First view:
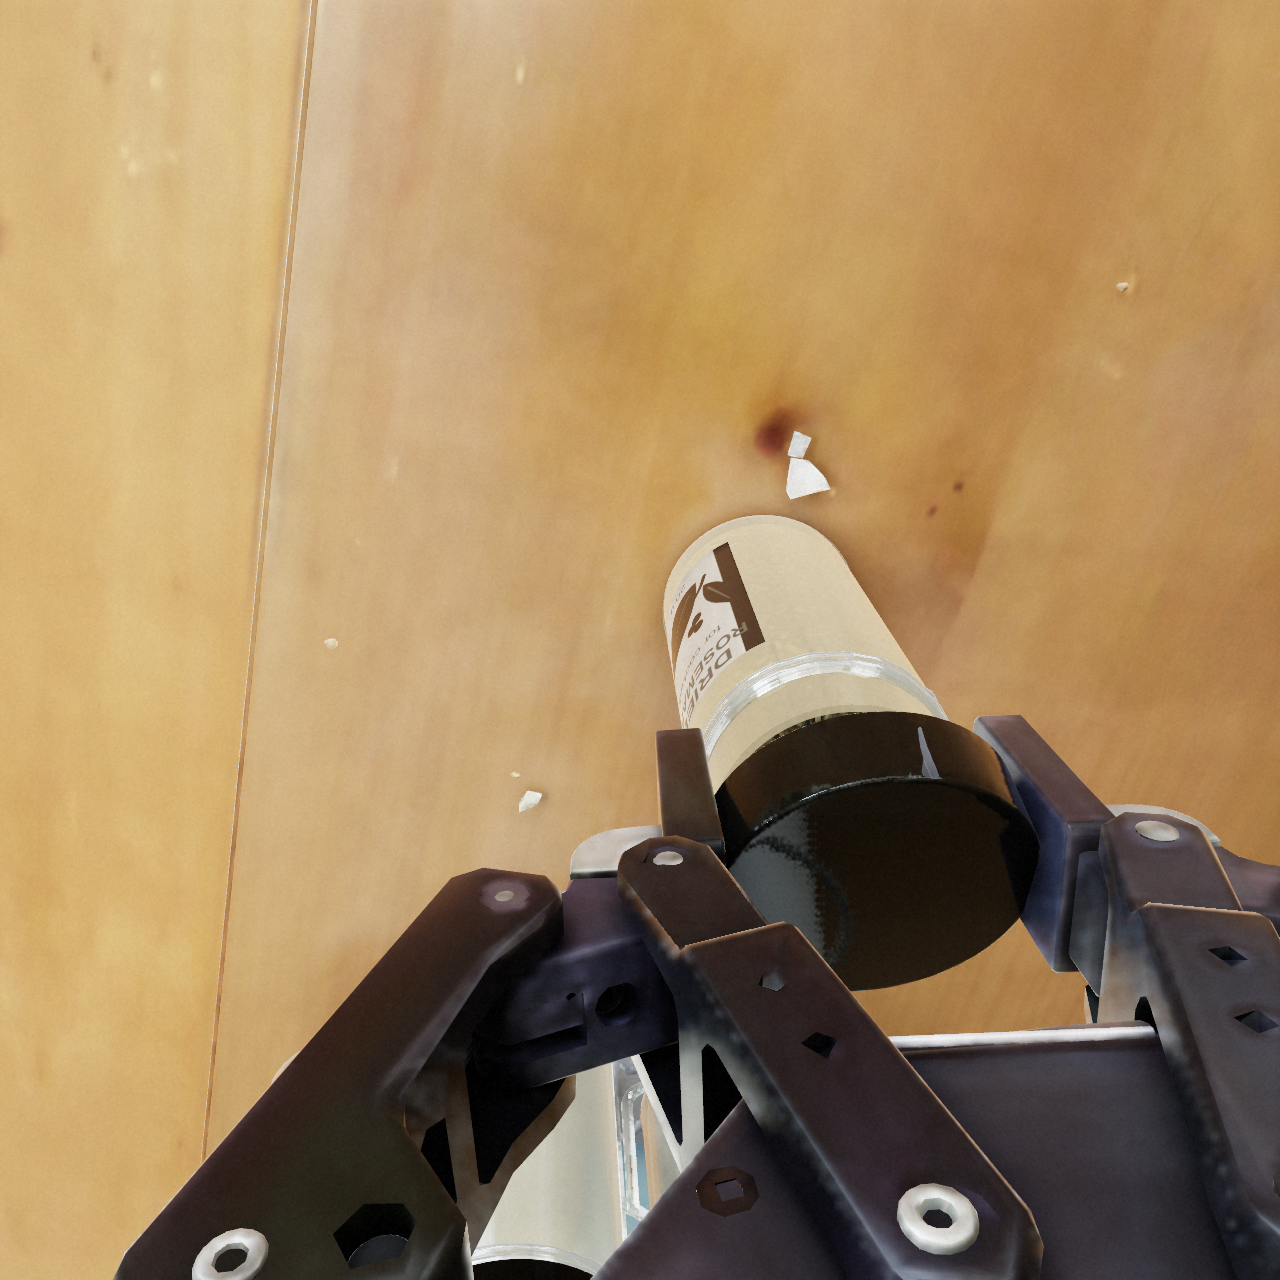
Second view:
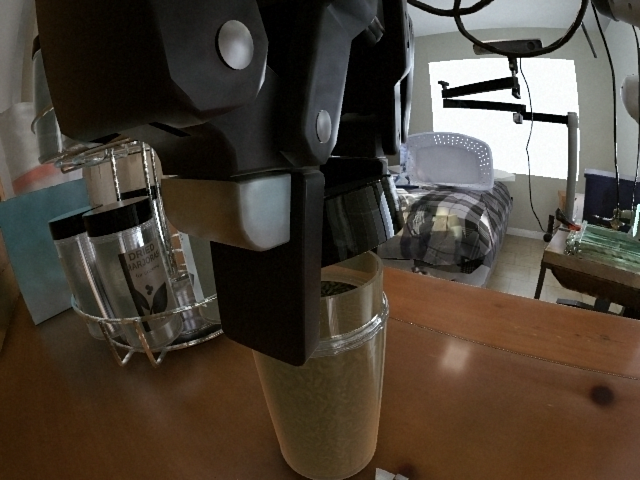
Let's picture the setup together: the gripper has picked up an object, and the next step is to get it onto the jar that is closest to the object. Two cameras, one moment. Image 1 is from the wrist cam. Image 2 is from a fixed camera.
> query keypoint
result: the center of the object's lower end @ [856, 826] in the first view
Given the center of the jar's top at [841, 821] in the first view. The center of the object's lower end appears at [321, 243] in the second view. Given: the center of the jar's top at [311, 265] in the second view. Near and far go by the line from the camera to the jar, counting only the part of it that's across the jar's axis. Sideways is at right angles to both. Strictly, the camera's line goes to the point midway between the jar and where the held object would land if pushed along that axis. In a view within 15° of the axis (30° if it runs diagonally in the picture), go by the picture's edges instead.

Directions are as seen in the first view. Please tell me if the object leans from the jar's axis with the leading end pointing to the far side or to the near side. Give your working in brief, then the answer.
Leading end at [856, 826]
10 mm back along its center line: [872, 881]
If it were straight, that would be at [873, 868]
The difference has a component of 14.1 px to the far side
At about 6.0 px/mm, that's 14.1 / 6.0 = 2.4 mm
Its tail end leans asin(2.4 / 10) = 14° that way, so its leading end points to the near side
Answer: Near side
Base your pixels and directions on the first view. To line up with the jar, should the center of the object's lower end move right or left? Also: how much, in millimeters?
1.7 mm left
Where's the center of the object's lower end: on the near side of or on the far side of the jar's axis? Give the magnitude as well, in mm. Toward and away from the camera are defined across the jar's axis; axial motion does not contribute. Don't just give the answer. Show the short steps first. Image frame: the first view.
The first view: leading end at [856, 826], jar at [841, 821]
The second view: leading end at [321, 243], jar at [311, 265]
Let g be the gap along the axis, d the offset away from the first view's camera, and s the offset to the right in the first view
s ≈ 1.7 mm
In the first view it looks 1.4 mm out along the axis: 0.58 g + 0.81 d - 0.01 s = 1.4
In the second view it looks 5.7 mm out along the axis: 0.92 g + 0.06 d - 0.39 s = 5.7
Solving: g = 7.1 mm, d = -3.4 mm
Answer: 3.4 mm to the near side
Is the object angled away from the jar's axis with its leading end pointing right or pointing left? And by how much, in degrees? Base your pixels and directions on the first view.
5° right
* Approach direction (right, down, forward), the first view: [-0.05, -0.40, 0.91]
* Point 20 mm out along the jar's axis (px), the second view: [305, 194]
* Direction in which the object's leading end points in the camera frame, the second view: [0.29, 0.94, 0.20]
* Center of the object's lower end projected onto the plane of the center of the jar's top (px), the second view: [323, 267]
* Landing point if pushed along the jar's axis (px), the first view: [845, 799]
